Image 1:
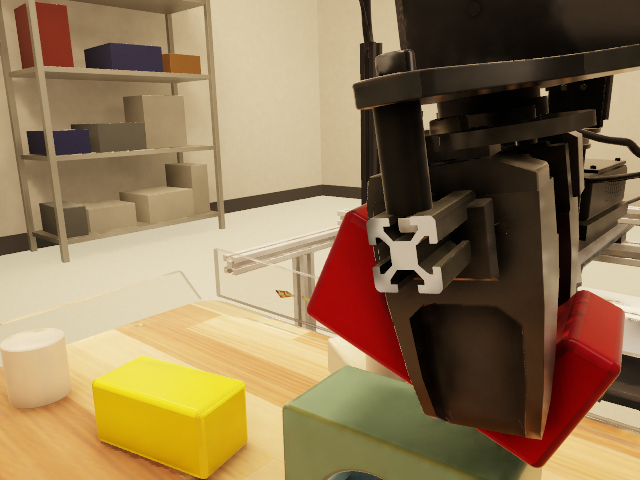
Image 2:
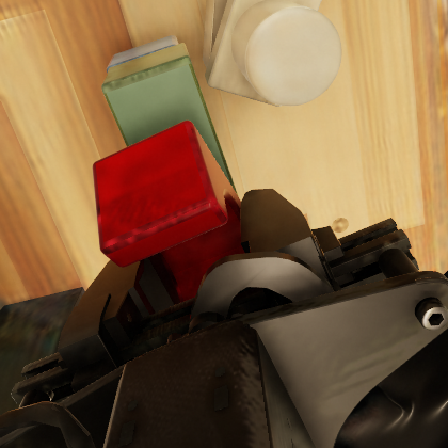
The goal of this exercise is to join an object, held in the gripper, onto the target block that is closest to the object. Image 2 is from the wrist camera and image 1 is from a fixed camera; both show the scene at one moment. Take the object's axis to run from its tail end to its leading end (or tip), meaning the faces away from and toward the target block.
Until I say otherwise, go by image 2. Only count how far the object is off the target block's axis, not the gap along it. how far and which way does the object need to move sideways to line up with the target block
0.8 mm left
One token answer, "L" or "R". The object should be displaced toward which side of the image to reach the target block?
L
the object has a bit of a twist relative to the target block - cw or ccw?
ccw
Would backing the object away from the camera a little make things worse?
Yes
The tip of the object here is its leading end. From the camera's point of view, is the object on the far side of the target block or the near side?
The far side
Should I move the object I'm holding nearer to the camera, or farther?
I should move it nearer.
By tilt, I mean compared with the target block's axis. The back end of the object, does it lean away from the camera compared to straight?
Yes
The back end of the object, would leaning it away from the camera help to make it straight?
No
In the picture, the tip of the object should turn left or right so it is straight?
right
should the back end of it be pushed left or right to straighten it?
left
